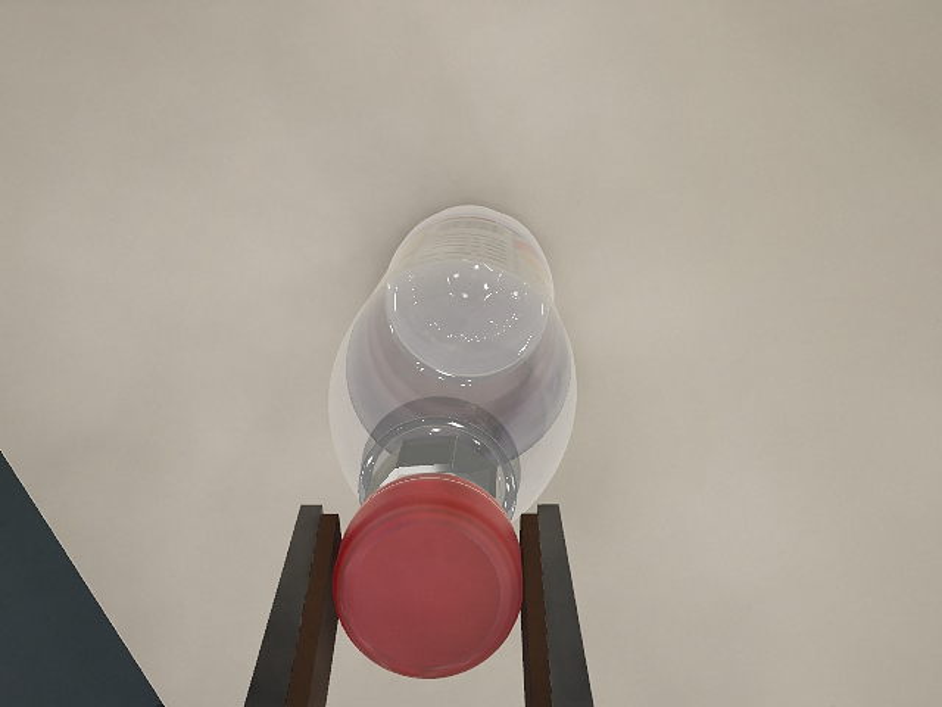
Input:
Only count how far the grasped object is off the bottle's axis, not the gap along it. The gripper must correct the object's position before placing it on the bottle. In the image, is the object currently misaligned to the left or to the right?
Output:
To the right
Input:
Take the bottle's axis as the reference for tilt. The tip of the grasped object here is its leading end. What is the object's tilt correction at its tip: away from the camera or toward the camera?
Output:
The tip needs 9° toward the camera.
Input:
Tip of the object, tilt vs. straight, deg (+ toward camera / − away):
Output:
-9°
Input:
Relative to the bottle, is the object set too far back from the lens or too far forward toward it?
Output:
Too far back from the lens, 3 mm.
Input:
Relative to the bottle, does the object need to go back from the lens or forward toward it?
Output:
Forward toward the lens, 3 mm.
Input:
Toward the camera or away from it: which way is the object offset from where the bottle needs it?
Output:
Away
